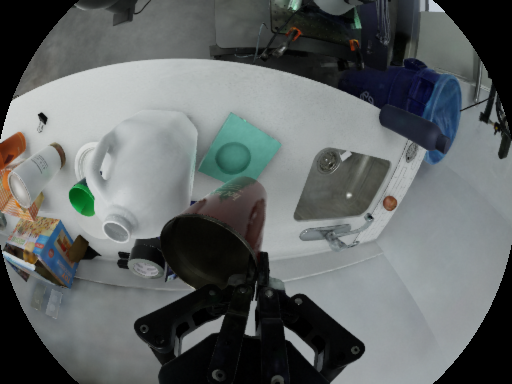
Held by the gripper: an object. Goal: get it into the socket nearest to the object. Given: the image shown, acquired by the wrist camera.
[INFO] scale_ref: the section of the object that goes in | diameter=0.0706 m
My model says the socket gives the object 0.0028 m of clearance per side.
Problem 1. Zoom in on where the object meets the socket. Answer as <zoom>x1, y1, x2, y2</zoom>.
<zoom>160, 70, 390, 300</zoom>
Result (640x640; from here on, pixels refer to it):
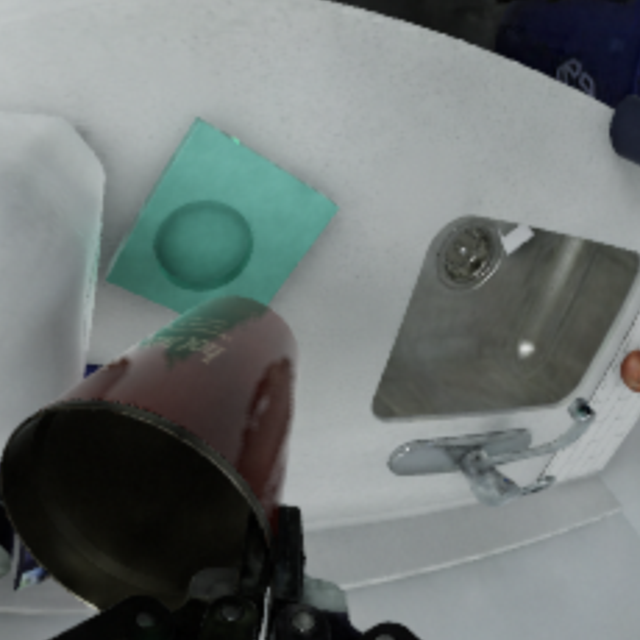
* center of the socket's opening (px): (203, 247)
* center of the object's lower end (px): (235, 358)
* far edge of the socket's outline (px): (215, 289)
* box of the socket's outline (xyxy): [153, 200, 252, 291]
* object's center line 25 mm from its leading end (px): (223, 377)
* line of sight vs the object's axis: 26°
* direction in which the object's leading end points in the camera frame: [0.18, -0.34, 0.92]
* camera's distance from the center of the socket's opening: 38.1 cm
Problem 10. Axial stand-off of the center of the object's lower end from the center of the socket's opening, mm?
Can't tell exactly at this size: roughly 106 to 145 mm. A closer look would help.
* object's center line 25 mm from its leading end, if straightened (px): (244, 389)
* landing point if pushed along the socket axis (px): (204, 246)
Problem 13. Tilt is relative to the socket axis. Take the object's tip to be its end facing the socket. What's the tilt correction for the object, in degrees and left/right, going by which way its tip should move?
19° left
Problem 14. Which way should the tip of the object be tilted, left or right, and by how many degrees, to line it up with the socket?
Left, 19 degrees
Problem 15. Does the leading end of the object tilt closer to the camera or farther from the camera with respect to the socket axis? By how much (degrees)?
21° farther
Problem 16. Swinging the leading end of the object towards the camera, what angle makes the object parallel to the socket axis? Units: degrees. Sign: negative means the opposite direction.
21
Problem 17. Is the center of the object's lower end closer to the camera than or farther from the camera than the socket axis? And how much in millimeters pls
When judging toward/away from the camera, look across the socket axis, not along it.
Unclear from this view: somewhere between 10.0 mm closer and 1.0 mm farther. A closer look or another angle would help.
